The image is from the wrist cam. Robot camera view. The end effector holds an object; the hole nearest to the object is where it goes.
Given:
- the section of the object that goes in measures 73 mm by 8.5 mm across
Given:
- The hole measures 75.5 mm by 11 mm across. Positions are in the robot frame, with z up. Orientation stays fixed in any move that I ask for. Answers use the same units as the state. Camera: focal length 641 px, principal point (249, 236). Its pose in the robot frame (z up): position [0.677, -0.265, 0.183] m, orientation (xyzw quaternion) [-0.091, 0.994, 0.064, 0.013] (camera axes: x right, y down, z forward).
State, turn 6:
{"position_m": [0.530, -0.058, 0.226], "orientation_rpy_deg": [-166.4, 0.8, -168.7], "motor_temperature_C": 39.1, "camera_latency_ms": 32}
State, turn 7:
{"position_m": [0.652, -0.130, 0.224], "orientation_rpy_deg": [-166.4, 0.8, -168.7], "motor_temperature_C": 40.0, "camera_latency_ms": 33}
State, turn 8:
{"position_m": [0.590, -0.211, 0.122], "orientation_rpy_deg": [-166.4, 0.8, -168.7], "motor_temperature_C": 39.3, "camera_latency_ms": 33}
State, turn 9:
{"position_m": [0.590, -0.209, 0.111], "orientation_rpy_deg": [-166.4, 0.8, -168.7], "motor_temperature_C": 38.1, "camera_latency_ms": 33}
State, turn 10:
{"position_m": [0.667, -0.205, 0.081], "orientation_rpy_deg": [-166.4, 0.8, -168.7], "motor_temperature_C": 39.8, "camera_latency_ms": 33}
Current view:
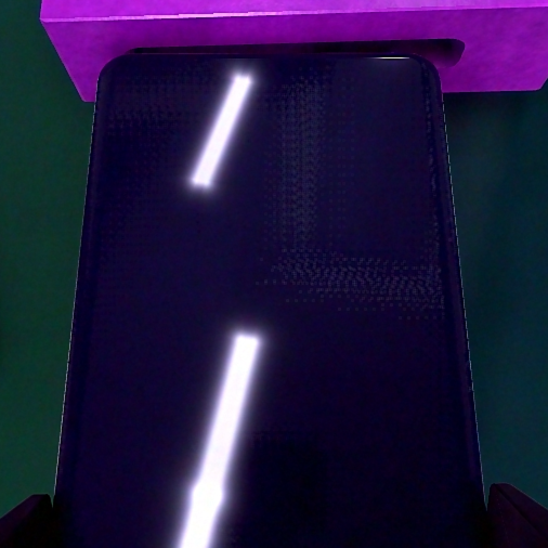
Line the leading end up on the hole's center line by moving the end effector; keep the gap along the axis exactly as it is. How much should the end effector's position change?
[-0.006, 0.000, -0.003]

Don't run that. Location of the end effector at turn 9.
[0.590, -0.209, 0.111]
